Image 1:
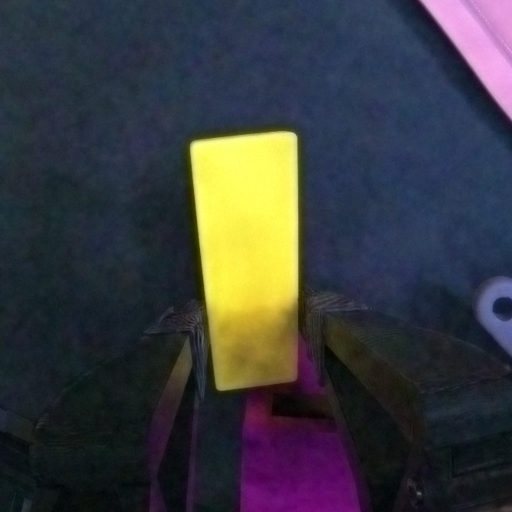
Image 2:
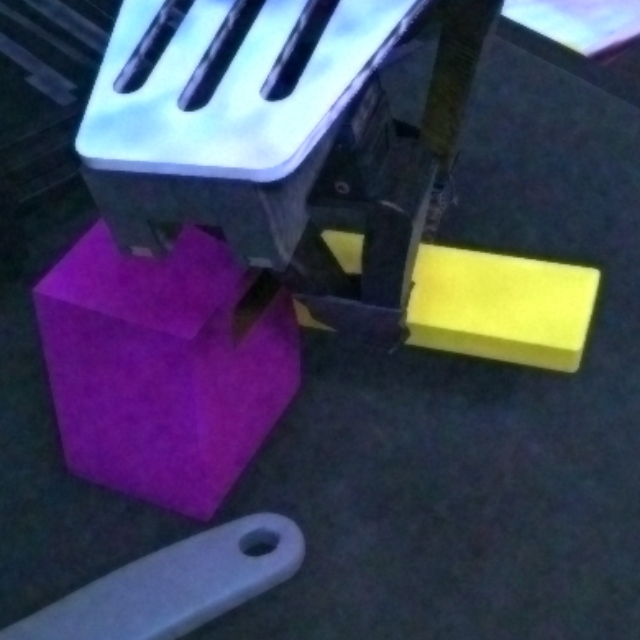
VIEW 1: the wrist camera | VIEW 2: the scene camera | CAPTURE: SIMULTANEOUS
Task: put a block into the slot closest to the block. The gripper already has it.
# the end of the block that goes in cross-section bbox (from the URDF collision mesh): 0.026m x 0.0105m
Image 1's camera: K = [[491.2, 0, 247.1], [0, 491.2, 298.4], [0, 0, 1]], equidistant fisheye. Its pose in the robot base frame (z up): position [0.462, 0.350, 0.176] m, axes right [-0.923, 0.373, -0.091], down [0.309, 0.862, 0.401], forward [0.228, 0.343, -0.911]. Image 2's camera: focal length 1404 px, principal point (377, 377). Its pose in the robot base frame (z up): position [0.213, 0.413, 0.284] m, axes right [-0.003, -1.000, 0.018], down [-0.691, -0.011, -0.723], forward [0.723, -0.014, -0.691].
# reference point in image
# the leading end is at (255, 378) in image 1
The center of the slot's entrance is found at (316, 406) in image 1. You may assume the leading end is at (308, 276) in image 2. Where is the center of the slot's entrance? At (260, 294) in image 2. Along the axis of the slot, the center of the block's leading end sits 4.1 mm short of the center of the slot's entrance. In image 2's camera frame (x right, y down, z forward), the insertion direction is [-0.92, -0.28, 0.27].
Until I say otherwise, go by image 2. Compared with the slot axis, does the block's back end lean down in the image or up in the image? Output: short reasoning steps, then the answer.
Leading end at (308, 276)
50 mm back along its center line: (489, 305)
If it were straight, that would be at (484, 327)
The difference has a component of 22.8 px up in the image
At about 3.89 px/mm, that's 22.8 / 3.89 = 5.9 mm
Its back end leans asin(5.9 / 50) = 7° that way, so its leading end points down in the image
=> up
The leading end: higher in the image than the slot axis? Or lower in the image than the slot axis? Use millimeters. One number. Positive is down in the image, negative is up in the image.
-8.2
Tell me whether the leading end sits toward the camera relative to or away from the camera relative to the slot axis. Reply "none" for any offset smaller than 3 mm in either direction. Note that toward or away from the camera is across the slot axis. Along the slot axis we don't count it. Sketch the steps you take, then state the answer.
Image 2: leading end at (308, 276), slot at (260, 294)
Image 1: leading end at (255, 378), slot at (316, 406)
Let g be the gap along the axis, d the offset away from image 2's camera, and s the offset downward in image 2
s ≈ -8.2 mm
In image 2 it looks 11.0 mm out along the axis: 0.93 g + 0.37 d = 11.0
In image 1 it looks -20.6 mm across the axis (right is positive): -0.79 d + 0.61 s = -20.6
Solving: g = 4.0 mm, d = 19.7 mm
=> away
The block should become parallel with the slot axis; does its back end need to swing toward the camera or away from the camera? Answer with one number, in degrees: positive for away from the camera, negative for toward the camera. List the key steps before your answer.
If it were straight, the block would be seen about 70° from end-on
It's seen about 70° from end-on
Its back end leans 70 - 70 = 0°
=> 0
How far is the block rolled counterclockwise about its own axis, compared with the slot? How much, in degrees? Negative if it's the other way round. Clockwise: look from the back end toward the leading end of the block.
+12
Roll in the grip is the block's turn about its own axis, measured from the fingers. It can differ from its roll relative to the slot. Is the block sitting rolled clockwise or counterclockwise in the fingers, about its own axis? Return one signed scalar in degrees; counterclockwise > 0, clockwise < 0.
+3
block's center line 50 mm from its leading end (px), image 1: (246, 230)
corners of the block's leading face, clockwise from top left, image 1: (214, 373), (291, 364), (297, 382), (216, 393)
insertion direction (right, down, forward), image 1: [-0.03, 0.91, 0.40]
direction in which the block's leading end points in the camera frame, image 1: [0.06, 0.88, 0.48]
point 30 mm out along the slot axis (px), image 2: (368, 327)
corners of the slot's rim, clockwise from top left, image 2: (283, 244), (285, 281), (236, 346), (233, 309)
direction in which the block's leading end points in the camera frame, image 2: [-0.94, -0.17, 0.29]
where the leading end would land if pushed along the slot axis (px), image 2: (295, 272)
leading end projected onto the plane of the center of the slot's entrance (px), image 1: (254, 388)
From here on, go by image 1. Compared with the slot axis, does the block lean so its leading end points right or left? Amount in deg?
right, 4 degrees
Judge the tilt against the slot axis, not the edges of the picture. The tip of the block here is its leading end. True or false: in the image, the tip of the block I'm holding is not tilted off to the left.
True
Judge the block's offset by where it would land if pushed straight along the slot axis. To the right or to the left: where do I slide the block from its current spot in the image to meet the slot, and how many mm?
To the right, 20.1 mm
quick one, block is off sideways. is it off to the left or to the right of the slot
to the left
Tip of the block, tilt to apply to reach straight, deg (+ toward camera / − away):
5°
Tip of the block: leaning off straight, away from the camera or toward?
Away
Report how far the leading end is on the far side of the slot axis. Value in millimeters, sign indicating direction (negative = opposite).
+7.1
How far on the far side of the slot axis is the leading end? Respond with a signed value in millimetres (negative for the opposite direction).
+7.1
